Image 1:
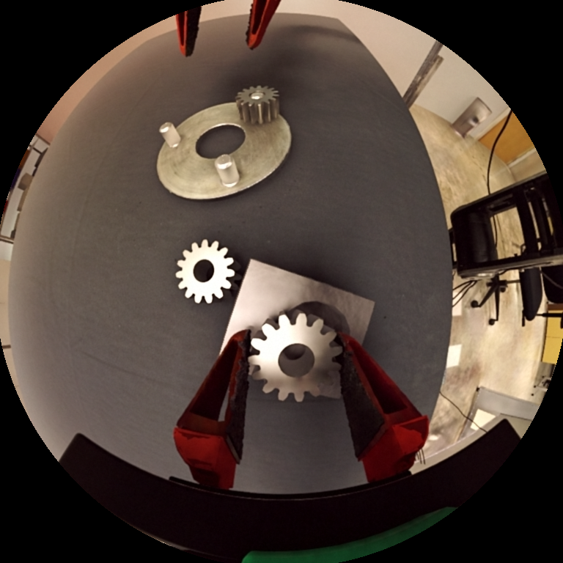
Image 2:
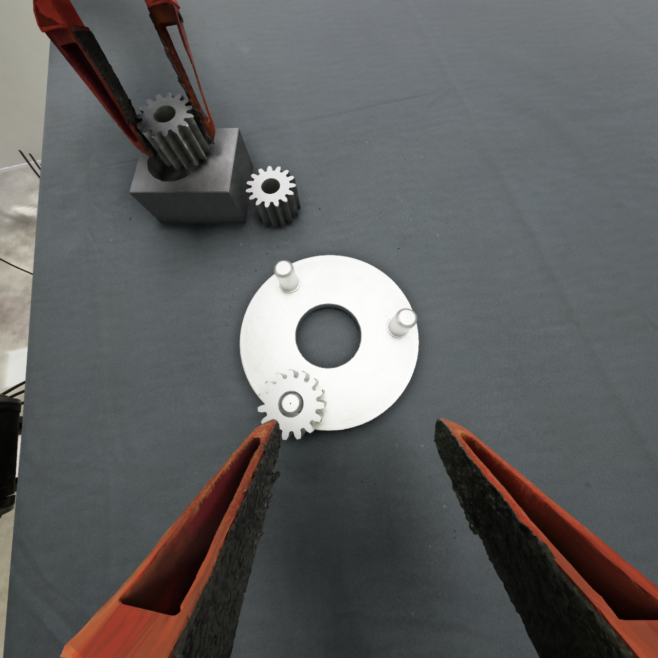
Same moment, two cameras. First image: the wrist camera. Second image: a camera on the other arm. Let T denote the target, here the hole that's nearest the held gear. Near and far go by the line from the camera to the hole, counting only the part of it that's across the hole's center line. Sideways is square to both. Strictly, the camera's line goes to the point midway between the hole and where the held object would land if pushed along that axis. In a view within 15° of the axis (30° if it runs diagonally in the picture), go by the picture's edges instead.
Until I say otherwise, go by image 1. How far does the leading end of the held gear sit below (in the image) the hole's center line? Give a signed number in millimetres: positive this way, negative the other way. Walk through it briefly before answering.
Leading end at (292, 347), hole at (314, 338)
Gap along the axis ≈ 2.5 mm
Pushed straight in, it lands at (292, 346)
Its miss has a component of 7.0 px toward the bottom of the picture
Scale that way ≈ 1.69 px/mm
Offset = 7.0 / 1.69 = 4.1 mm
So: 4.1
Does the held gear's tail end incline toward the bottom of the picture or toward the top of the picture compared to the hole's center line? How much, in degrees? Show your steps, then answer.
Leading end at (292, 347)
20 mm back along its center line: (295, 357)
If it were straight, that would be at (295, 357)
The difference has a component of 0.4 px toward the top of the picture
At about 2.05 px/mm, that's 0.4 / 2.05 = 0.2 mm
Its tail end leans asin(0.2 / 20) = 1° that way, so its leading end points toward the bottom of the picture
So: 1° up
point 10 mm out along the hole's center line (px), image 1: (317, 342)
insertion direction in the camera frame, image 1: [-0.01, 0.08, 1.00]
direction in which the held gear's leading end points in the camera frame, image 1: [-0.01, 0.09, 1.00]
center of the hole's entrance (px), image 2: (173, 159)
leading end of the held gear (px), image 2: (186, 148)
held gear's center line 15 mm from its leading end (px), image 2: (174, 129)
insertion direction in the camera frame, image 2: [0.03, 0.25, 0.97]
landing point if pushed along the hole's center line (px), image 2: (188, 151)
